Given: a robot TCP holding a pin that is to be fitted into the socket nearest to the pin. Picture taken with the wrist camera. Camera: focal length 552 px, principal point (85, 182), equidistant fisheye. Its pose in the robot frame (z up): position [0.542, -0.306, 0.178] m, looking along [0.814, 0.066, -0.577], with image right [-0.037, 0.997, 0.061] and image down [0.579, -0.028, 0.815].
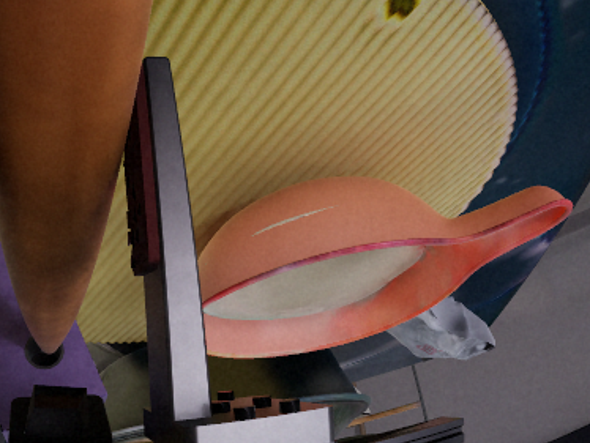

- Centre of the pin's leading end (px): (48, 346)
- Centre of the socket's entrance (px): (44, 350)
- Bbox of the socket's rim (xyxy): [27, 334, 61, 366]
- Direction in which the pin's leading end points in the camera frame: [-0.07, 0.51, 0.85]
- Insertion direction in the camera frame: [-0.06, 0.58, 0.81]

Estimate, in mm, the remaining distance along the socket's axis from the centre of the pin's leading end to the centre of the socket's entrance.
Can't tell exactly from this far: probably 0 to 21 mm. A closer look would help.
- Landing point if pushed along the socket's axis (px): (48, 352)

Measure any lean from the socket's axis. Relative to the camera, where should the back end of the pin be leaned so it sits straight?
Away from the camera

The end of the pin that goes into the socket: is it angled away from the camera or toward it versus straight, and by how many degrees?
Away from the camera, 4.5°

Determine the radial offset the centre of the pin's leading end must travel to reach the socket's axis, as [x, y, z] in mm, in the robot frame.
[0.0, -2.3, -1.0]

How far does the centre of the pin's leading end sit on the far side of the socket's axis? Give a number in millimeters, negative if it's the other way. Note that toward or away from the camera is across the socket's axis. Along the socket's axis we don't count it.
-1.0

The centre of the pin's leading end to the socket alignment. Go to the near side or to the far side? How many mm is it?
1.0 mm to the far side

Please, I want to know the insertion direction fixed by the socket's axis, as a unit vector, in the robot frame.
[1.00, -0.02, 0.00]
